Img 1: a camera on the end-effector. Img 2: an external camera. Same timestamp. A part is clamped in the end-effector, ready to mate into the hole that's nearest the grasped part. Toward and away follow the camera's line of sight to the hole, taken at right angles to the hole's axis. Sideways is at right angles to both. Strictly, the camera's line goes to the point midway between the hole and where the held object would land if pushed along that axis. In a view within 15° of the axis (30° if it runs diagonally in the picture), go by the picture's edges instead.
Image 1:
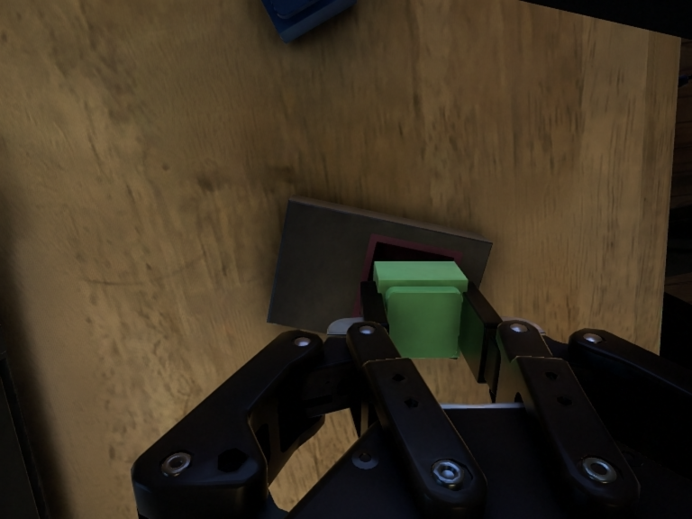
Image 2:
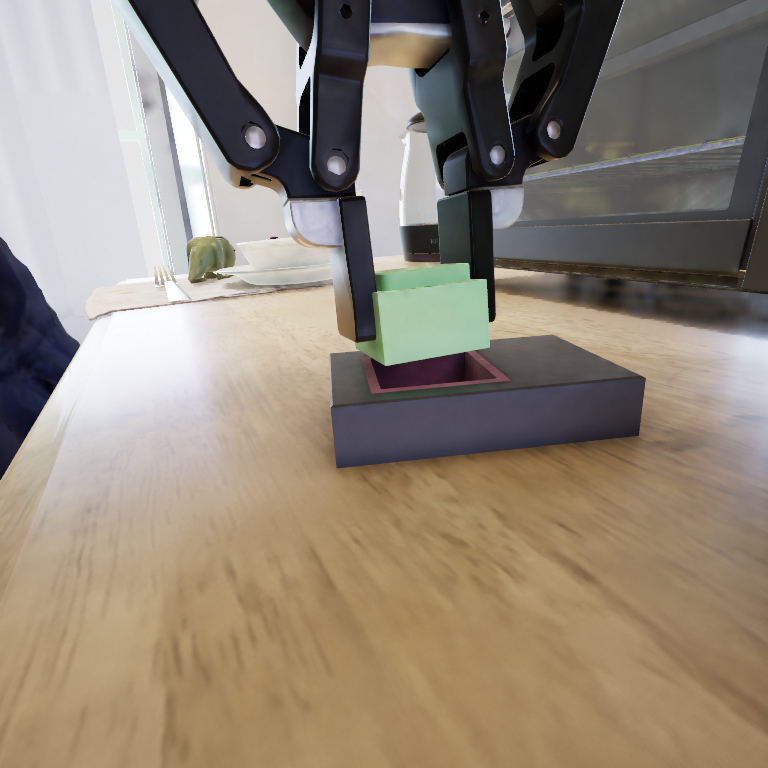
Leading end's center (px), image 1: (411, 297)
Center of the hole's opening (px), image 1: (406, 286)
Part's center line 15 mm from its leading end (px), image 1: (418, 314)
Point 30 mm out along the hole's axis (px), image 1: (417, 314)
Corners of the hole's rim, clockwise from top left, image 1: (376, 241), (454, 257), (433, 329), (359, 314)
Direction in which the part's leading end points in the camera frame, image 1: [-0.03, -0.33, 0.94]
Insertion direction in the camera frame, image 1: [0.00, -0.27, 0.96]
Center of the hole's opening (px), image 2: (427, 367)
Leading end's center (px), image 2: (418, 348)
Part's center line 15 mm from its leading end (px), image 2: (414, 298)
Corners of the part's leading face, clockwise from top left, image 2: (355, 348), (443, 334), (490, 348), (385, 366)
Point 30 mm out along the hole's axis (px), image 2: (424, 266)
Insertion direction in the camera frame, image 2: [0.06, 0.95, 0.32]
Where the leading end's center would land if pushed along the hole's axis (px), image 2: (418, 365)
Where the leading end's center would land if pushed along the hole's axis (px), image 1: (409, 293)
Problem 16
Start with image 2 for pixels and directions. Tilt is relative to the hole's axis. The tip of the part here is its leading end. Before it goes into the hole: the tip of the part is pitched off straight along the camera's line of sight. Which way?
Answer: Toward the lens
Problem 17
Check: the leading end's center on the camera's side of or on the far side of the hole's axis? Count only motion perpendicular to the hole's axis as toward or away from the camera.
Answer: Far side
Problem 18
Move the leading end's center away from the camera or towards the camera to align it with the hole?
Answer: Towards
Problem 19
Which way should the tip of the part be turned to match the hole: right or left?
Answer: Left
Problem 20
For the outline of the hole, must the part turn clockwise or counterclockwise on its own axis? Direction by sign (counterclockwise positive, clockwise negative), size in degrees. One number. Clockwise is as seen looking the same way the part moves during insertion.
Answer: -11
